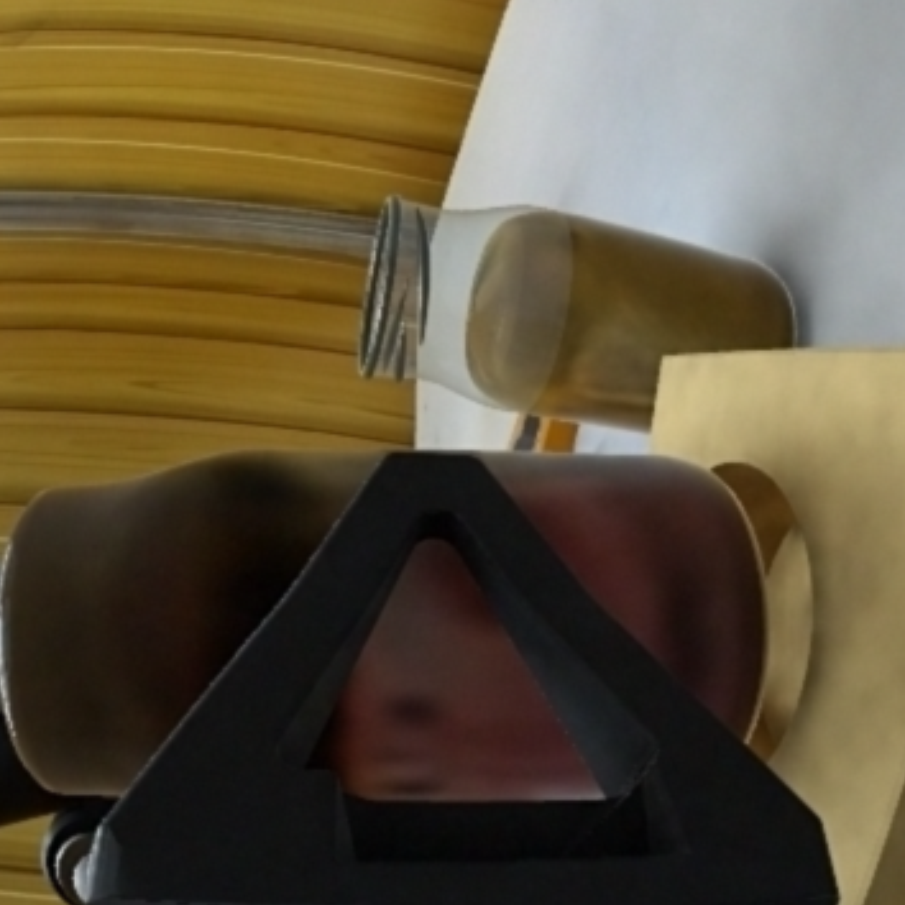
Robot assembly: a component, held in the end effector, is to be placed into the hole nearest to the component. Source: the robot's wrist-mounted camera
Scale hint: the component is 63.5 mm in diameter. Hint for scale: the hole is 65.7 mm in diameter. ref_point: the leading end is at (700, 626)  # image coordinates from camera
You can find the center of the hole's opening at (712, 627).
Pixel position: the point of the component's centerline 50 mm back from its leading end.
(437, 631)
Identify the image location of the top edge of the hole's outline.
(723, 463)
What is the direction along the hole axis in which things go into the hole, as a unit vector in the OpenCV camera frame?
[0.97, 0.07, 0.25]
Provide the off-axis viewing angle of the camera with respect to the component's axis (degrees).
64 degrees
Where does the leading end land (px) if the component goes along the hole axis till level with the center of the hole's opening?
(724, 628)
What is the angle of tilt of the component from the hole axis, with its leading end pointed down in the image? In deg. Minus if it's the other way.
-6
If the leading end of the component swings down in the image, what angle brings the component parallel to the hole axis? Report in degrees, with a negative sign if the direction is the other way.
6
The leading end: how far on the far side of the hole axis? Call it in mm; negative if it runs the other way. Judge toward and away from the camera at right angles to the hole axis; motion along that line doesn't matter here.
-4.8
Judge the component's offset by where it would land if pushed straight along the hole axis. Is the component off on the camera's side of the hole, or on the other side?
the camera's side
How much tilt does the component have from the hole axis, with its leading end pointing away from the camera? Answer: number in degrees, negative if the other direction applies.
-3
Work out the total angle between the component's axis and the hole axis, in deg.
7 degrees
